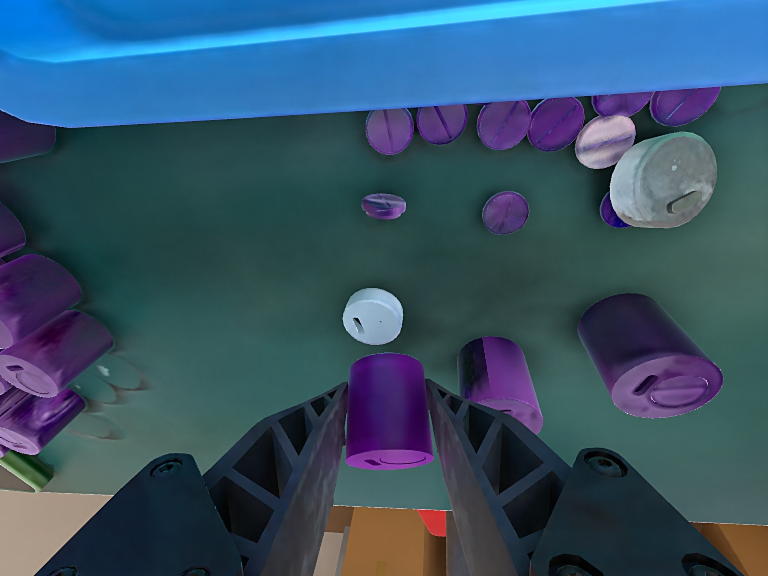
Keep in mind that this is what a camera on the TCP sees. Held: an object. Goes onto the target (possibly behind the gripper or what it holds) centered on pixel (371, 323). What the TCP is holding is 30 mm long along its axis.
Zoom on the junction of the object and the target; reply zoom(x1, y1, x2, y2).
zoom(300, 280, 560, 540)
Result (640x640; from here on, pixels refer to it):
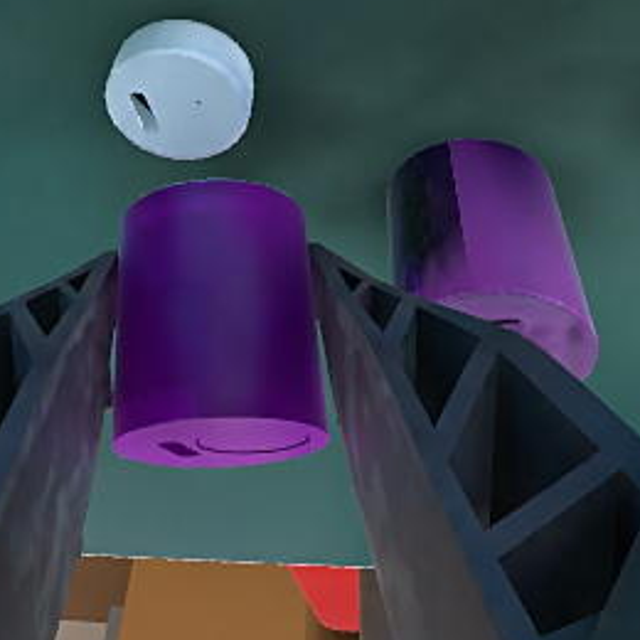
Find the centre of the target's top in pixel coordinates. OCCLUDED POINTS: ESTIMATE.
(176, 107)
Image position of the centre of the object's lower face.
(212, 222)
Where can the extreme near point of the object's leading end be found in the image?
(230, 178)
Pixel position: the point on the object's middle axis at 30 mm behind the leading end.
(220, 444)
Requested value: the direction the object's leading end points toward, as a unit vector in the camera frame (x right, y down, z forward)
[-0.03, -0.77, 0.64]
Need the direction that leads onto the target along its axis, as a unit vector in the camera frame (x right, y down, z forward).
[0.14, -0.55, 0.82]
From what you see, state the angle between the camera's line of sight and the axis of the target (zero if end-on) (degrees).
41°
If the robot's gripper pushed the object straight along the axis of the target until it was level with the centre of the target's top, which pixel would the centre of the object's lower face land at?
(223, 163)
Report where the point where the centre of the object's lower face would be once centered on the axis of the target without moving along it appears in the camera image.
(161, 164)
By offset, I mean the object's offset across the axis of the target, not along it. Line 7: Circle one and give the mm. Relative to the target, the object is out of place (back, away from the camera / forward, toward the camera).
Back, away from the camera, 9.6 mm
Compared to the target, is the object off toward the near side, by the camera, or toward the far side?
Toward the far side, 9.6 mm.
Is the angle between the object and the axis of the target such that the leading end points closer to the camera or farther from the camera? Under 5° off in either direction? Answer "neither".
closer
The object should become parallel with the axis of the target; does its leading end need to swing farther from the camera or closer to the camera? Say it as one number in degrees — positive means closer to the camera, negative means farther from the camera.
-15
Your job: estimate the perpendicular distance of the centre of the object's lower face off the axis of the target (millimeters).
13.2 mm
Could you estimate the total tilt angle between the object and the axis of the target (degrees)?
19°
